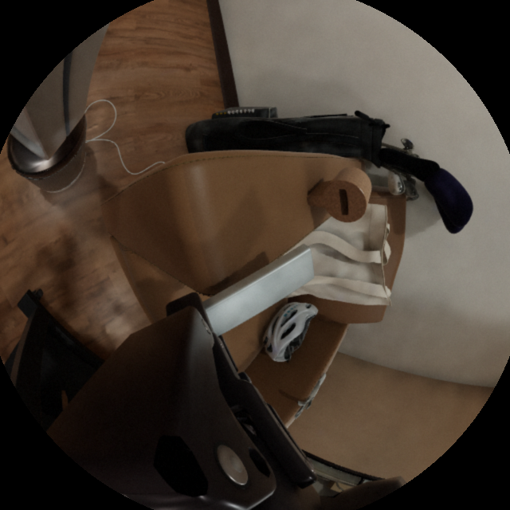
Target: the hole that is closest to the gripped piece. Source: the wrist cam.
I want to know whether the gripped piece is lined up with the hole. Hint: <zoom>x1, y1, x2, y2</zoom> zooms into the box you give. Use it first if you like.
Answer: <zoom>120, 140, 380, 400</zoom>
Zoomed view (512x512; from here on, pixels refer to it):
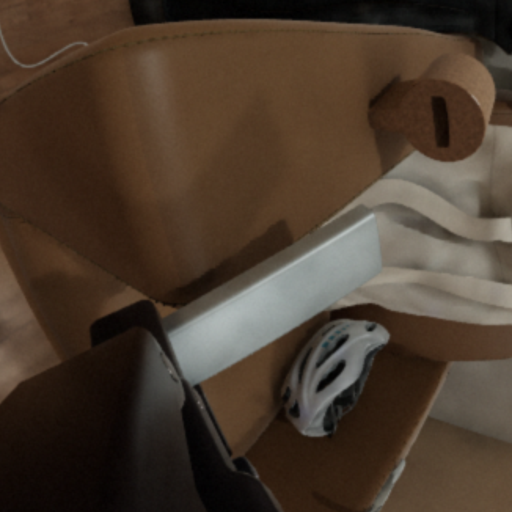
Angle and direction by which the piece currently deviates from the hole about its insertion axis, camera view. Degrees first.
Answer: 4° clockwise
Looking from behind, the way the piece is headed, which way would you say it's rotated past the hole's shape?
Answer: Clockwise.
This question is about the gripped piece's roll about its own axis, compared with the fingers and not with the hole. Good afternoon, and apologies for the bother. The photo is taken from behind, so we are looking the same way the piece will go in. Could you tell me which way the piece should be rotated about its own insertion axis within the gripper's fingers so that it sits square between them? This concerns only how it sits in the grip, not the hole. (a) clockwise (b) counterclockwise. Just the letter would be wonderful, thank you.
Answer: b
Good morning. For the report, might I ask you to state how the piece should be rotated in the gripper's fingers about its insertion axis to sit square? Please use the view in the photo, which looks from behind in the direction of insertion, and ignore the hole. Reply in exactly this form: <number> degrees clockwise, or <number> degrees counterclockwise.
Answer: 6 degrees counterclockwise
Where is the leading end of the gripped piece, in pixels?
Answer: (374,240)
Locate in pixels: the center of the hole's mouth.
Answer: (441,122)
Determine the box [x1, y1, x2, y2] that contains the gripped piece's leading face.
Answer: [362, 204, 383, 271]
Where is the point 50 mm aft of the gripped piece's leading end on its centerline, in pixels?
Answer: (246,319)
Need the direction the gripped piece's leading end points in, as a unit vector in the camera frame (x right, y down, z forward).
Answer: [0.86, -0.48, 0.18]
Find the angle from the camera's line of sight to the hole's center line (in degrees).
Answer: 29°
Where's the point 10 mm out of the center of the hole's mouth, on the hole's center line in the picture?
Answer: (436,130)
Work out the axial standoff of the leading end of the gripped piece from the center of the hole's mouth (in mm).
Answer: 94.6 mm
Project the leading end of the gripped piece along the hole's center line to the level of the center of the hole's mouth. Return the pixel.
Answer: (442,122)
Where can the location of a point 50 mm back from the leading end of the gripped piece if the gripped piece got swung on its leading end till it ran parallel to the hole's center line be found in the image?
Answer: (295,358)
